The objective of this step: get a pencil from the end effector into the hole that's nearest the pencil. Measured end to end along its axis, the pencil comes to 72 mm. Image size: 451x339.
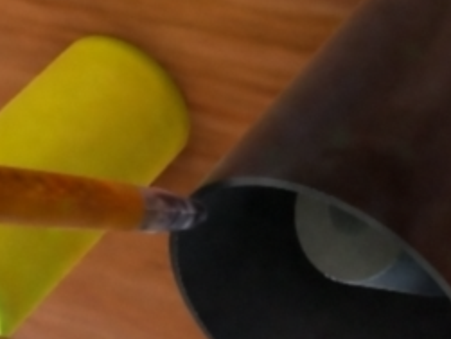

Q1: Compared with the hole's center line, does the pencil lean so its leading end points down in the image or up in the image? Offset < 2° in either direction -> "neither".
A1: Up
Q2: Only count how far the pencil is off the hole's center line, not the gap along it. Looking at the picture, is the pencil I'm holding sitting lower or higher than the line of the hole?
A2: lower
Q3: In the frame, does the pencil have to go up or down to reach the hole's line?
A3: It has to go up in the frame.
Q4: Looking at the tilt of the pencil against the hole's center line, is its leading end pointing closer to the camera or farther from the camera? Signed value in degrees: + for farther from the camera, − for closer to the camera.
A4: 6
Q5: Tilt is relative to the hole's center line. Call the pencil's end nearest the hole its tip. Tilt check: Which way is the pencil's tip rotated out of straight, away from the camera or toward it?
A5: The tip is rotated 6° away from the camera.
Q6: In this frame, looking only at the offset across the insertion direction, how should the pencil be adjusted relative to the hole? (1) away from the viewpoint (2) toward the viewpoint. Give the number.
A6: 2
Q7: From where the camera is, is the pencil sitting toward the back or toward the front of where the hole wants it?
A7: back
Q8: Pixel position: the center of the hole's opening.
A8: [350, 210]
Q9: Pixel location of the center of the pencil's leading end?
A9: [196, 214]
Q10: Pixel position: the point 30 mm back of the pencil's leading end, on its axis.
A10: [20, 197]
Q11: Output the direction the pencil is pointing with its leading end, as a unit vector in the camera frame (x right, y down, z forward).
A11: [0.77, 0.15, 0.62]
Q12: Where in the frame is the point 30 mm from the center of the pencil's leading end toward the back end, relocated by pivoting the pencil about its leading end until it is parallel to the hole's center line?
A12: [5, 179]
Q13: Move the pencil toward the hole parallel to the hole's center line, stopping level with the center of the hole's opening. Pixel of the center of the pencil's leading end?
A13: [316, 235]
